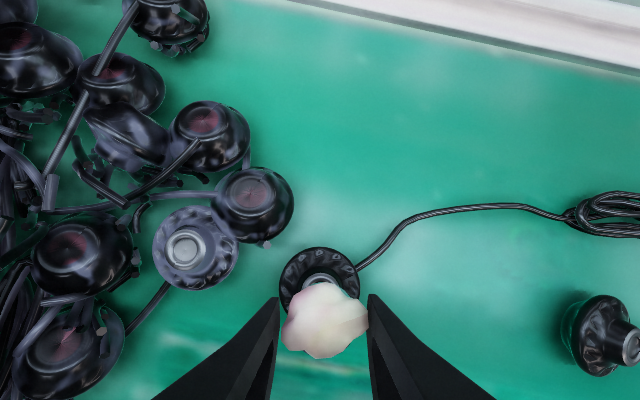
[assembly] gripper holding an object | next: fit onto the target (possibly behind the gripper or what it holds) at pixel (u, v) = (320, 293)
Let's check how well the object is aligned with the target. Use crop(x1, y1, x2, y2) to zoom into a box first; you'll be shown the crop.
crop(240, 250, 380, 390)
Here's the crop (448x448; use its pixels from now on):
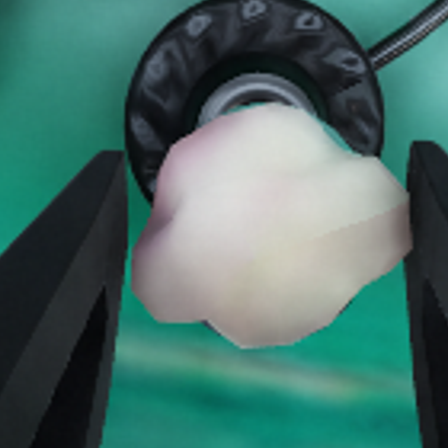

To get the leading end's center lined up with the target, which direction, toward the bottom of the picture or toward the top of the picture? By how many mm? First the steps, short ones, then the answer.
Leading end at (265,207), target at (258,138)
Gap along the axis ≈ 19.8 mm
Pushed straight on, it lands at (258,167)
Its miss has a component of 29.3 px toward the bottom of the picture
Scale that way ≈ 7.25 px/mm
Offset = 29.3 / 7.25 = 4.0 mm
Final answer: 4.0 mm up

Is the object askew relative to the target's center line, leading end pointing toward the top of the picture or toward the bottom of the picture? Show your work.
Leading end at (265,207)
10 mm back along its center line: (264,239)
If it were straight, that would be at (270,233)
The difference has a component of 6.4 px toward the bottom of the picture
At about 9.42 px/mm, that's 6.4 / 9.42 = 0.7 mm
Its rear end leans asin(0.7 / 10) = 4° that way, so its leading end points toward the top of the picture
Final answer: Up
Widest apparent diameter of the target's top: 135 px
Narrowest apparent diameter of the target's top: 129 px
